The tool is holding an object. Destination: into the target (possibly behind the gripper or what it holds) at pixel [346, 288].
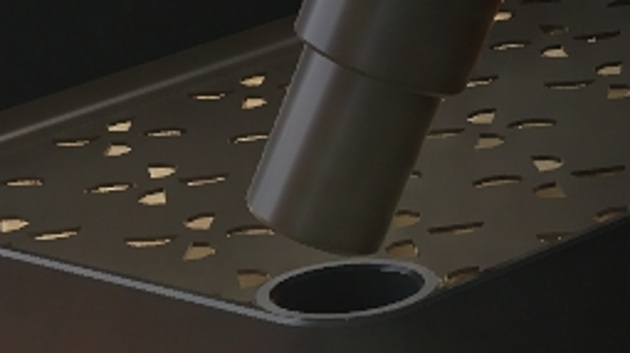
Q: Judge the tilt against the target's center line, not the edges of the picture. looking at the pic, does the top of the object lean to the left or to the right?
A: right
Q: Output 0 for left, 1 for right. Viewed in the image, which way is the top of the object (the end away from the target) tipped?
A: 1
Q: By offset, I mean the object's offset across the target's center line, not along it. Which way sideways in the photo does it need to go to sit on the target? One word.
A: right
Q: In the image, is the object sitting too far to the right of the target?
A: No
